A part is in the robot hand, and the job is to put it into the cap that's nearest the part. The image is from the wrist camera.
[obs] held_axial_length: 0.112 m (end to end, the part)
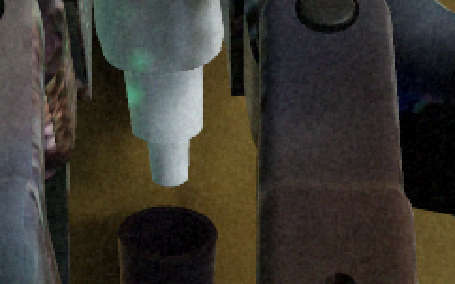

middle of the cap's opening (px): (168, 232)
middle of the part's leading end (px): (170, 177)
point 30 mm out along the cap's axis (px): (170, 44)
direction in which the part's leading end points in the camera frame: [0.07, 0.88, 0.48]
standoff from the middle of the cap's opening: 0.0094 m
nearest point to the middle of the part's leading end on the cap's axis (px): (168, 177)
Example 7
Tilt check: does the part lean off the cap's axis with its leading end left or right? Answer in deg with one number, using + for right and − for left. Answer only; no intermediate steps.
+4
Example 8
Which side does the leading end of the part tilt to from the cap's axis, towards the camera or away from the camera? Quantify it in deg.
1° away
